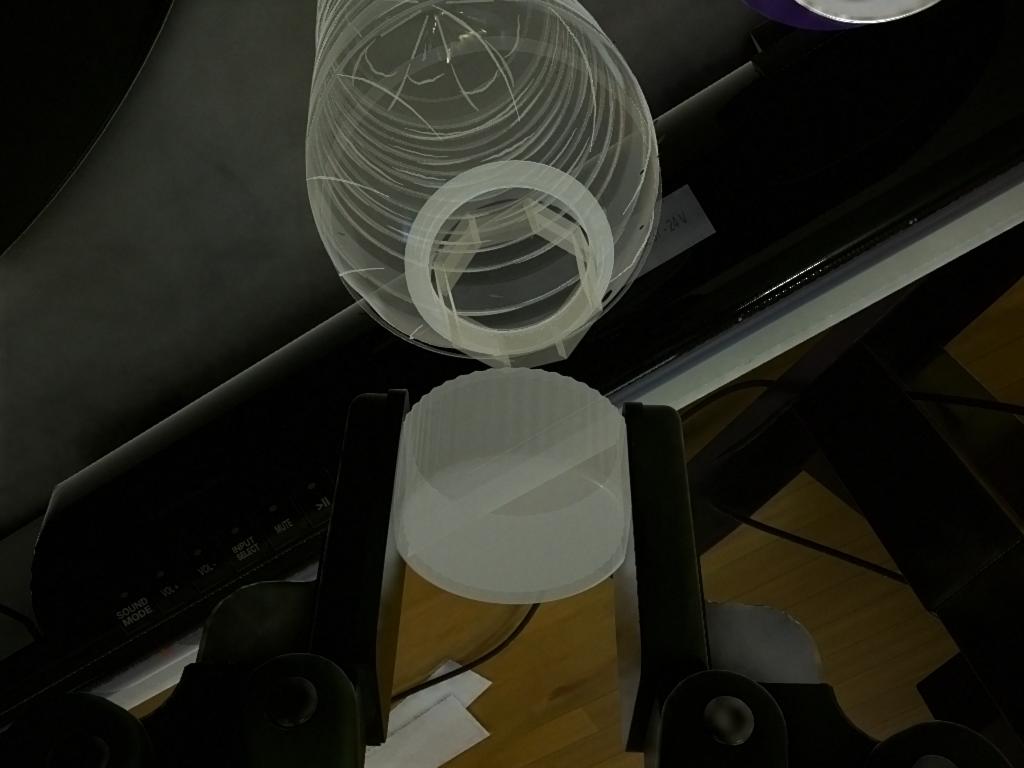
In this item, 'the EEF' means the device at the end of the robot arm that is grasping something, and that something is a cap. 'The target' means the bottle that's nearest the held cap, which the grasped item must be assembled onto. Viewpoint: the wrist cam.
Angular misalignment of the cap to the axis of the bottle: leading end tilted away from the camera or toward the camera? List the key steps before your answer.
Leading end at (515,450)
10 mm back along its center line: (513,514)
If it were straight, that would be at (526,500)
The difference has a component of 12.3 px away from the camera
At about 6.7 px/mm, that's 12.3 / 6.7 = 1.8 mm
Its tail end leans asin(1.8 / 10) = 10° that way, so its leading end points toward the camera
Final answer: toward

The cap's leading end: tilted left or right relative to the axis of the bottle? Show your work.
Leading end at (515,450)
10 mm back along its center line: (513,514)
If it were straight, that would be at (526,500)
The difference has a component of 16.1 px left
At about 8.55 px/mm, that's 16.1 / 8.55 = 1.9 mm
Its tail end leans asin(1.9 / 10) = 11° that way, so its leading end points right
Final answer: right

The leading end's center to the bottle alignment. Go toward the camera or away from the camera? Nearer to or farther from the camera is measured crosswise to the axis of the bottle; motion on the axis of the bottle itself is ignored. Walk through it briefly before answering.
Leading end at (515,450), bottle at (521,301)
Gap along the axis ≈ 26.9 mm
Pushed straight on, it lands at (490,344)
Its miss has a component of 33.3 px away from the camera
Scale that way ≈ 6.09 px/mm
Offset = 33.3 / 6.09 = 5.5 mm
Final answer: toward

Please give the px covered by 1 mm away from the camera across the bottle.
6.2
